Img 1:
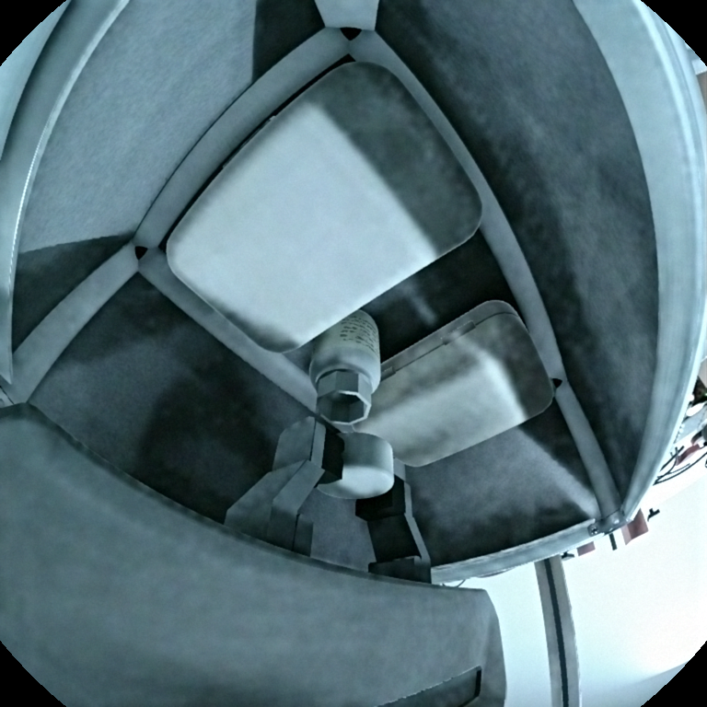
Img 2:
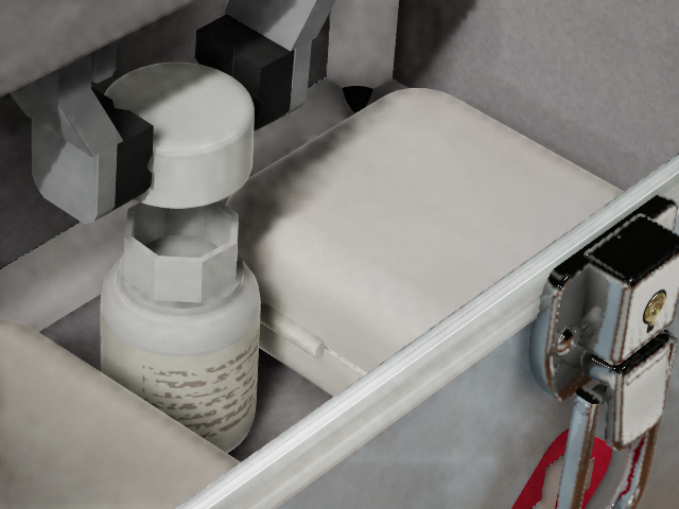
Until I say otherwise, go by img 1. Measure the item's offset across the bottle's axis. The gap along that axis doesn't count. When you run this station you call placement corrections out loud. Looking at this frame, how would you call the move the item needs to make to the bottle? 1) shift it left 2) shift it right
1
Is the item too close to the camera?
No.
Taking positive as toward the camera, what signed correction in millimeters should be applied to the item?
+1.7 mm
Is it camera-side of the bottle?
No.
